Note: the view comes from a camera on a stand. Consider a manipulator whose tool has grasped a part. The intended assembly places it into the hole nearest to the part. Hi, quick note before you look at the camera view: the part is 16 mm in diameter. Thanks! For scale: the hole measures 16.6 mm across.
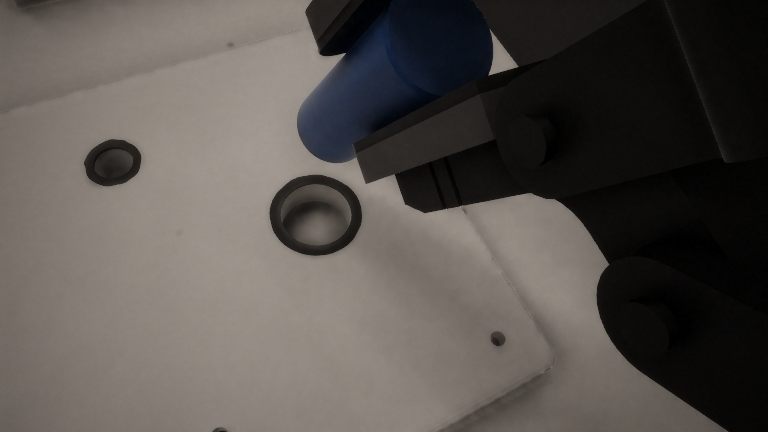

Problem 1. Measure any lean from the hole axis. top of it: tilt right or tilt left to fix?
left
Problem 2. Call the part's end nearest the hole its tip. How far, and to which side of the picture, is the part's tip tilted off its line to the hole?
15° to the left
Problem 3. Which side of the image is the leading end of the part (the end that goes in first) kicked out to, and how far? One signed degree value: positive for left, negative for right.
15°
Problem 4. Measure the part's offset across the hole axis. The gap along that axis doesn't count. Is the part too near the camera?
No
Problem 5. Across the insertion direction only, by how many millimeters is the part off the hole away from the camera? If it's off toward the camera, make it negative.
+8.6 mm
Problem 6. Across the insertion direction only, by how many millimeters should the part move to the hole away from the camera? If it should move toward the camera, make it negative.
-8.6 mm
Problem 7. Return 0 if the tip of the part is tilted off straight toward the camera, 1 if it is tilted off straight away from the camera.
1
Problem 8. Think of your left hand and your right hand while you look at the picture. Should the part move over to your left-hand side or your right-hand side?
It should move over to the left-hand side.
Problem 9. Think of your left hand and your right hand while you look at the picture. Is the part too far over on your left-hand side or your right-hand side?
It's too far over on the right-hand side.
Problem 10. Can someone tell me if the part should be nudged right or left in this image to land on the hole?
It should be nudged left.
